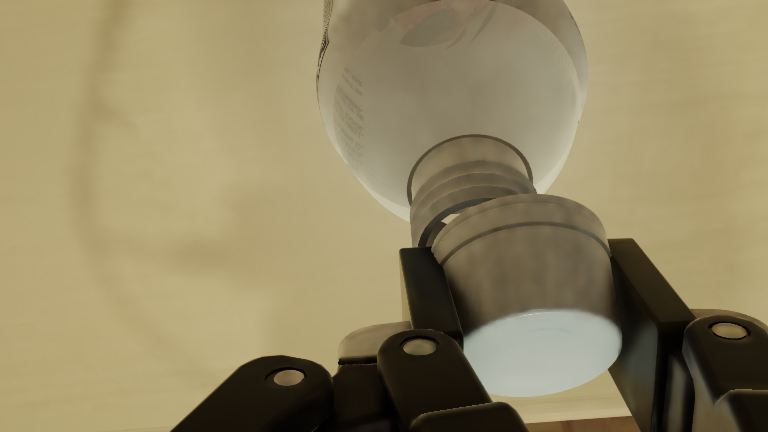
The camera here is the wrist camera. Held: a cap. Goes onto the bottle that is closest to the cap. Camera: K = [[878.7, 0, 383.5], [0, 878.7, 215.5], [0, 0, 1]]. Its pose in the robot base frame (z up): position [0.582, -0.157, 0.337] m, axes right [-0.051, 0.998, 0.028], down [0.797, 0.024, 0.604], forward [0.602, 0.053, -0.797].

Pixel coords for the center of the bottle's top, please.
(481, 250)
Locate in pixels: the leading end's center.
(517, 249)
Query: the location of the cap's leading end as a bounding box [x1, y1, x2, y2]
[430, 192, 605, 299]
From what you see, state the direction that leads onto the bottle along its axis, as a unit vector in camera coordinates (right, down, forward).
[-0.03, -0.60, 0.80]
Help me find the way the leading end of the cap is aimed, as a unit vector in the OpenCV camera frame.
[-0.05, -0.77, 0.63]
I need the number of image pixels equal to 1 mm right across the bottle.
5.2
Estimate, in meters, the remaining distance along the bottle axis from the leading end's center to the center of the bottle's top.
0.0051 m
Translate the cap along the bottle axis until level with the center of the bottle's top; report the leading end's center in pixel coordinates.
(513, 233)
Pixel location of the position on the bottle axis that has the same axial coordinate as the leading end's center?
(484, 266)
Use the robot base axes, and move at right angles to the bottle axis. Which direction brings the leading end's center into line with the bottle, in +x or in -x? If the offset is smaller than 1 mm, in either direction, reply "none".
+x
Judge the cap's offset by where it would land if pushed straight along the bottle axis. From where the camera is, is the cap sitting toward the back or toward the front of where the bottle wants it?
front
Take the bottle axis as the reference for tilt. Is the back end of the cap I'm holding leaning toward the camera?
No.
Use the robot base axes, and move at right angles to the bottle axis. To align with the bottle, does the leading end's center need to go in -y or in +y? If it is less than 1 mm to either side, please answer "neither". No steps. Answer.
-y
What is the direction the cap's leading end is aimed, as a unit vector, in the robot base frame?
[-0.23, -0.04, -0.97]
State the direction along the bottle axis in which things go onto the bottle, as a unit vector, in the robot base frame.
[0.00, 0.00, -1.00]
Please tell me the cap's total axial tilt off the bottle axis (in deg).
13
